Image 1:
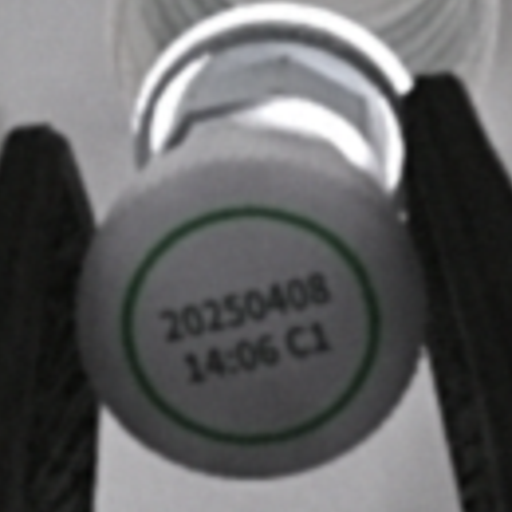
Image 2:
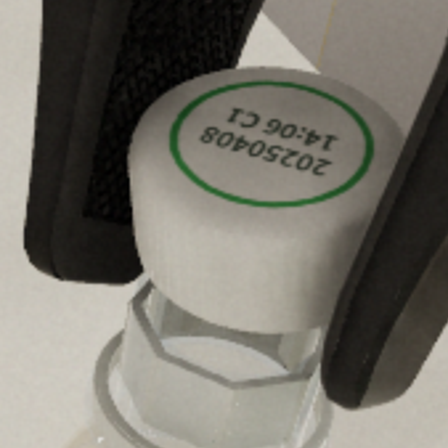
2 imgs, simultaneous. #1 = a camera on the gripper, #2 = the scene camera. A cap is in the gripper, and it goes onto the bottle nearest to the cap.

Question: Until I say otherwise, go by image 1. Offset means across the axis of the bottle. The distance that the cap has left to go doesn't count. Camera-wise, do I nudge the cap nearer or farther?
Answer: nearer
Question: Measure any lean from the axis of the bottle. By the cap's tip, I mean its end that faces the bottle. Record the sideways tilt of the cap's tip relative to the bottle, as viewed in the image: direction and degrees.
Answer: Left, 2°
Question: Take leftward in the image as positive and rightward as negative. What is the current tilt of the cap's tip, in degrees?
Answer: 2°
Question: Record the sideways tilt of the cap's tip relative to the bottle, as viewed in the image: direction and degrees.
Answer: Left, 2°
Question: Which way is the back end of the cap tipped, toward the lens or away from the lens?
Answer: Toward the lens
